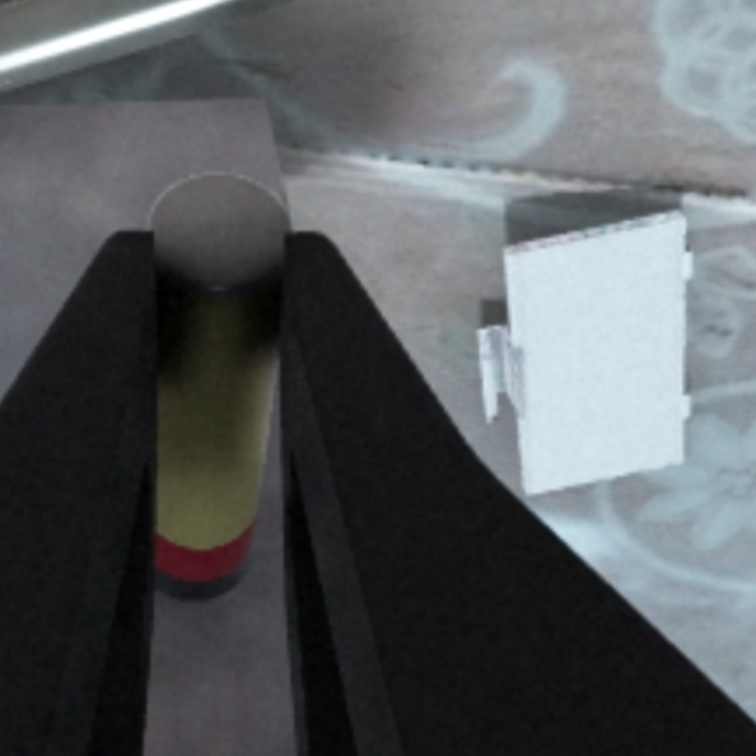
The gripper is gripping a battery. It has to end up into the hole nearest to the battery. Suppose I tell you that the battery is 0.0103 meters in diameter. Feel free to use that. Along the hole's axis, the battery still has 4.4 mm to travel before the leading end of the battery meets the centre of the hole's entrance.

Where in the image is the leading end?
(195, 536)

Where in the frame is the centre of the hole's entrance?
(190, 544)

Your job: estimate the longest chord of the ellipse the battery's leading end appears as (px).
107 px

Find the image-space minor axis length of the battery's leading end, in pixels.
100 px

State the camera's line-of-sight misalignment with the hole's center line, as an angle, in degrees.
36°

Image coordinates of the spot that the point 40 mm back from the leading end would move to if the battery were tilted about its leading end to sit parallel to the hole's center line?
(223, 202)

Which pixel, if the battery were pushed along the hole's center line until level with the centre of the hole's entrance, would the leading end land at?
(192, 566)

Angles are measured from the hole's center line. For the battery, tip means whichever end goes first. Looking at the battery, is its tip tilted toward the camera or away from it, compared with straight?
away

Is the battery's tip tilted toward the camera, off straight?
No.

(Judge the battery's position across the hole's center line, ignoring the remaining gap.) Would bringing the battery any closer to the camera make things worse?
Yes

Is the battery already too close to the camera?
Yes

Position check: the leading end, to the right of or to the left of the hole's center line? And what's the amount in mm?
Right, 0.4 mm
